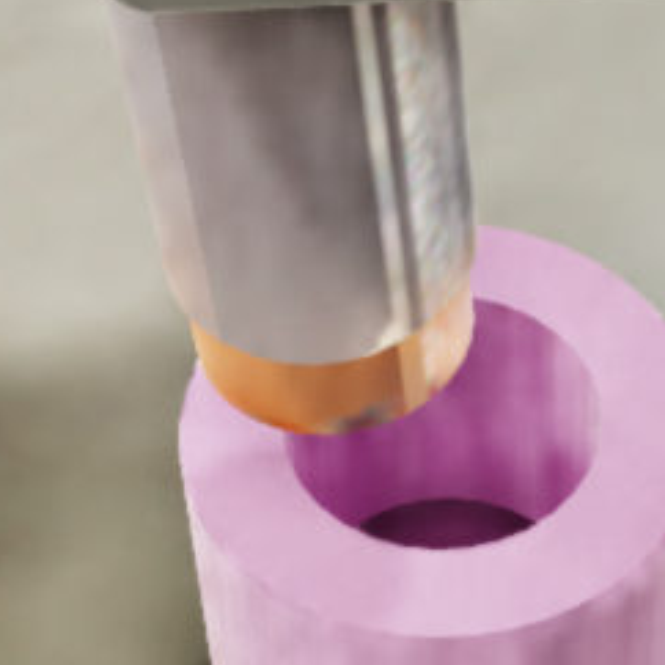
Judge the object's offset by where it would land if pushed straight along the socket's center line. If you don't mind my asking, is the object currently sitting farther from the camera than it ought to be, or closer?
closer
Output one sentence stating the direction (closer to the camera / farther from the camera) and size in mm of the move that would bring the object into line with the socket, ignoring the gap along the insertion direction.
Move it 2 mm farther from the camera.
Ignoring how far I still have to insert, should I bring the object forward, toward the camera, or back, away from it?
I should bring it back.
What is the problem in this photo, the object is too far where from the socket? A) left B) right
A
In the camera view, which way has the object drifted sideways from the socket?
To the left
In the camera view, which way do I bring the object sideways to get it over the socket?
To the right
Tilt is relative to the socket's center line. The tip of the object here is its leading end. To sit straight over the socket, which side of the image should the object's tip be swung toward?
Left
